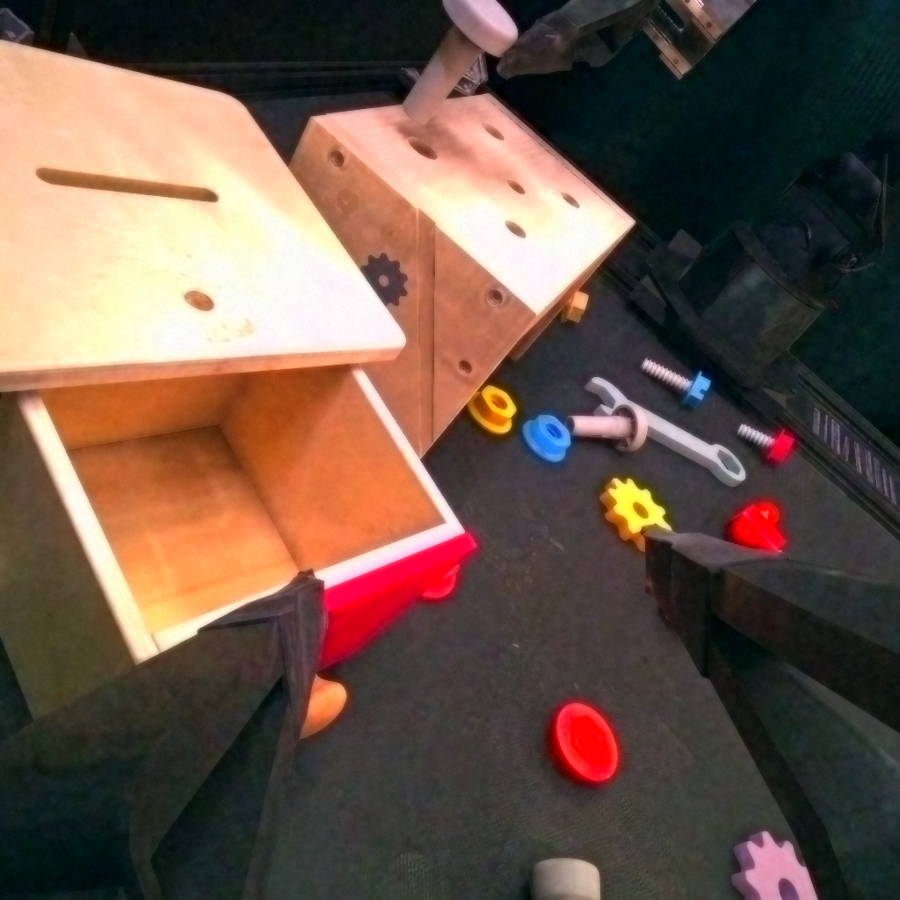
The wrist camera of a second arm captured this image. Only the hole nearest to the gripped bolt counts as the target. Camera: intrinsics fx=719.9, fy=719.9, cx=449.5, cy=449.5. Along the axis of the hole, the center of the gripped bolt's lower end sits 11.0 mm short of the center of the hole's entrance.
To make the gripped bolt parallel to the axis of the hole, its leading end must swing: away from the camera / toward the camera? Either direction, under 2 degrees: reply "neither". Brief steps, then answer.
Leading end at (414, 114)
50 mm back along its center line: (480, 19)
If it were straight, that would be at (472, 9)
The difference has a component of 1.9 px toward the camera
At about 0.48 px/mm, that's 1.9 / 0.48 = 4.0 mm
Its rear end leans asin(4.0 / 50) = 5° that way, so its leading end points away from the camera
Final answer: toward

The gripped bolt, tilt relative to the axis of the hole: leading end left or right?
left
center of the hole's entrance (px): (422, 148)
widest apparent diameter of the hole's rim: 35 px
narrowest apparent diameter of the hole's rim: 12 px
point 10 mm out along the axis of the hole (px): (433, 129)
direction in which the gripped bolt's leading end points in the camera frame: [-0.59, 0.51, 0.63]
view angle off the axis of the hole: 70 degrees
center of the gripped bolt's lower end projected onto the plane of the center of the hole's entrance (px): (402, 134)
